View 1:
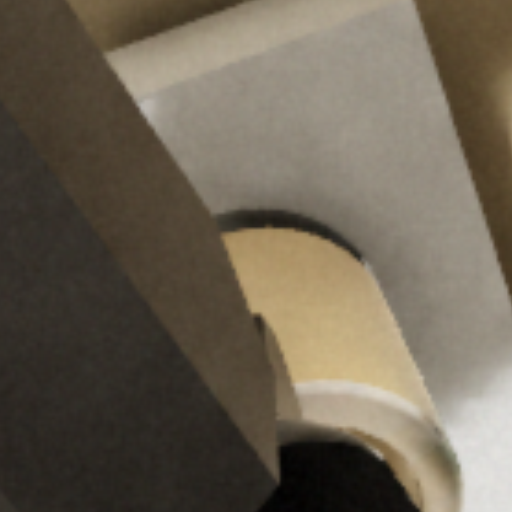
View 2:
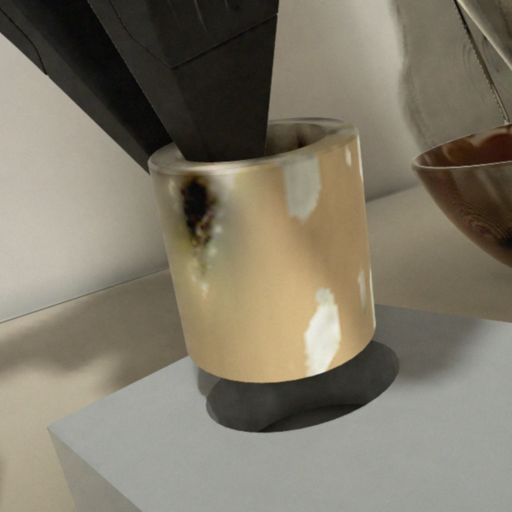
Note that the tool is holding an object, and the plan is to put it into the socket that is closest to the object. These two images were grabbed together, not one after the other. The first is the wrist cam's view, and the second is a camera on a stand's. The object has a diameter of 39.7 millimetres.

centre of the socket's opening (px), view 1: (254, 338)
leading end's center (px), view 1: (256, 349)
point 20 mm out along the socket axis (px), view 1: (269, 390)
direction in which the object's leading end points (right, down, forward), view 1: [-0.17, -0.42, 0.89]
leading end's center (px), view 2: (279, 328)
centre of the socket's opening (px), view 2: (300, 378)
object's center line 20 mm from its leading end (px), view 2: (266, 240)
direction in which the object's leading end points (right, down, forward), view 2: [0.15, 0.92, 0.35]
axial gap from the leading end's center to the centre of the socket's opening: 11 mm
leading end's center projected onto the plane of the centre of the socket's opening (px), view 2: (292, 376)
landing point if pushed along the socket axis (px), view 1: (248, 321)

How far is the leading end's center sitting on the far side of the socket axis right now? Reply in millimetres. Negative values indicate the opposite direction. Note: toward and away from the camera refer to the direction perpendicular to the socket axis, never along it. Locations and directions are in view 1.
-3

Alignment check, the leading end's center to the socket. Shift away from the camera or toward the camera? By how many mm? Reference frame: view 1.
away, 3 mm

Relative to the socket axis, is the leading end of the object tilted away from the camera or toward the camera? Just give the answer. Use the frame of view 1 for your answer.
toward

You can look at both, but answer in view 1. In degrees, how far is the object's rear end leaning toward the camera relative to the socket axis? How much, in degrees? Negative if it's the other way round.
-11
